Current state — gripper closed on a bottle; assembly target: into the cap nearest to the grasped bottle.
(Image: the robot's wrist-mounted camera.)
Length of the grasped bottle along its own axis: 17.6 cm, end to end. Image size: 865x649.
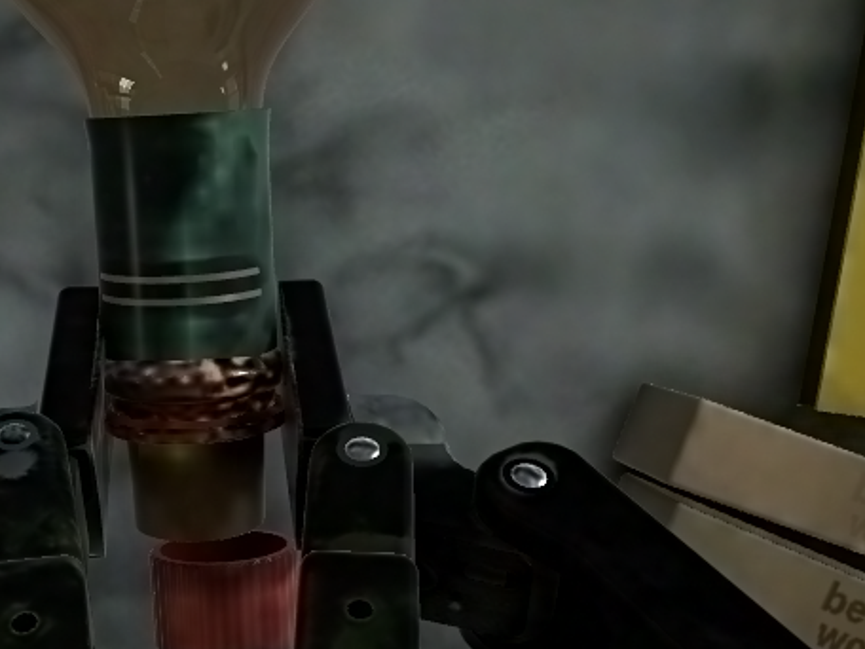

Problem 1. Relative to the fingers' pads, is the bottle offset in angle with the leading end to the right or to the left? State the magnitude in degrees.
Right, 1°
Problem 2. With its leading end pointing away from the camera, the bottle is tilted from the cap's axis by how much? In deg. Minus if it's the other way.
+6
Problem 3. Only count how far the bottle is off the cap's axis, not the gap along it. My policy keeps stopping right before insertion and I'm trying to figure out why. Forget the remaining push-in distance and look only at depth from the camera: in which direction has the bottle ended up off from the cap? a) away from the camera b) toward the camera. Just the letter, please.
b
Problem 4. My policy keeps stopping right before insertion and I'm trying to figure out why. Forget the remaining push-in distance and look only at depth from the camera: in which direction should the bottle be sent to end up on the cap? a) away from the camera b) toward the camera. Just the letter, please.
a
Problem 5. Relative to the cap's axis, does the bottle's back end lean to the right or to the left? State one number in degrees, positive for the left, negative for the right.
0
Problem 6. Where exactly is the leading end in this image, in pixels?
(200, 521)
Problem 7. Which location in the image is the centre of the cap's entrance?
(223, 546)
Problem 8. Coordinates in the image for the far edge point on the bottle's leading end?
(199, 501)
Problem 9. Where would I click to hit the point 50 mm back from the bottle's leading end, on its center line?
(180, 177)
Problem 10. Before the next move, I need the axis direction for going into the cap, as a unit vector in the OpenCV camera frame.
[0.06, 0.99, 0.11]
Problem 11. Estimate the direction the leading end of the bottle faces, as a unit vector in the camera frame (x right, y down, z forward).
[0.05, 0.98, 0.21]
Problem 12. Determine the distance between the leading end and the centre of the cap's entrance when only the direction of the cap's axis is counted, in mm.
7 mm
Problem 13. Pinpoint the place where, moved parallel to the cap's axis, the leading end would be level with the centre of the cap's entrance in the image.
(202, 568)
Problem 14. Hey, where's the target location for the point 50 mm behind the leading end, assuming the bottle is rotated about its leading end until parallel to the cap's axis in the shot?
(179, 177)
